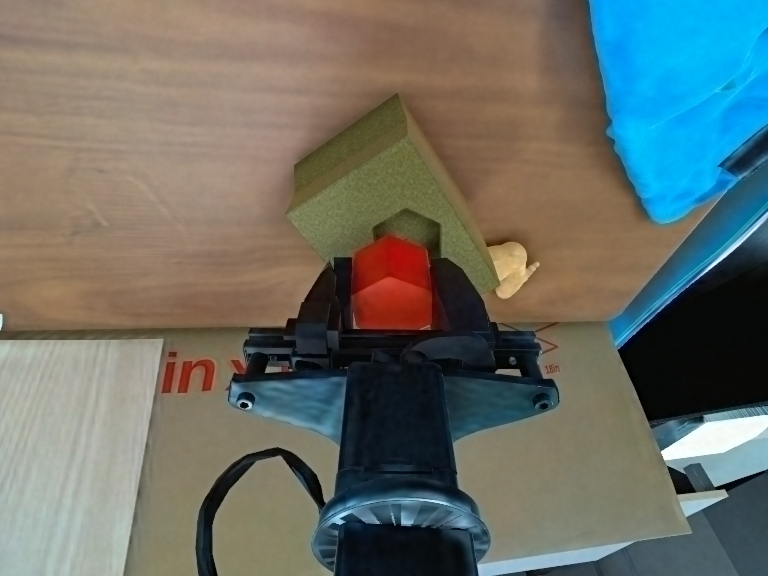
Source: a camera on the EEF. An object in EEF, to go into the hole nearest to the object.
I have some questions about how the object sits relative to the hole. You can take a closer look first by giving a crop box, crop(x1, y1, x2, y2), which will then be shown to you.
crop(270, 180, 450, 360)
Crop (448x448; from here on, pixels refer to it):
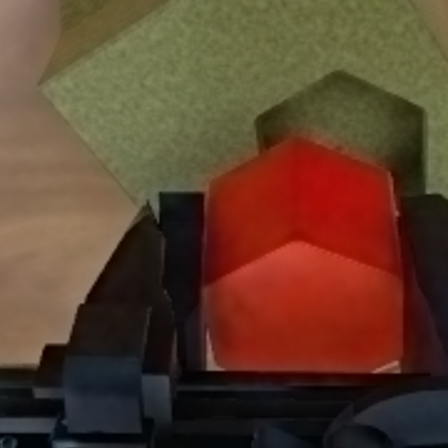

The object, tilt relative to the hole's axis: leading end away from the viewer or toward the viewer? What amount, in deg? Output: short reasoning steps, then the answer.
Leading end at (301, 216)
20 mm back along its center line: (303, 296)
If it were straight, that would be at (299, 283)
The difference has a component of 14.0 px away from the viewer
At about 5.11 px/mm, that's 14.0 / 5.11 = 2.7 mm
Its rear end leans asin(2.7 / 20) = 8° that way, so its leading end points toward the viewer
Answer: 8 degrees toward

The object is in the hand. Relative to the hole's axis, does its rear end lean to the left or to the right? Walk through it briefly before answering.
Leading end at (301, 216)
20 mm back along its center line: (303, 296)
If it were straight, that would be at (299, 283)
The difference has a component of 3.3 px to the right
At about 6.3 px/mm, that's 3.3 / 6.3 = 0.5 mm
Its rear end leans asin(0.5 / 20) = 1° that way, so its leading end points to the left
Answer: right

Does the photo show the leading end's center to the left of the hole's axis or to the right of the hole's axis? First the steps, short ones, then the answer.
Leading end at (301, 216), hole at (342, 157)
Gap along the axis ≈ 20.6 mm
Pushed straight in, it lands at (303, 158)
Its miss has a component of 38.6 px to the left
Scale that way ≈ 5.34 px/mm
Offset = 38.6 / 5.34 = 7.2 mm
Answer: left
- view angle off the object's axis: 40 degrees
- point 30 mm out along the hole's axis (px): (344, 245)
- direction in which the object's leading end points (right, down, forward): [0.00, -0.68, 0.74]
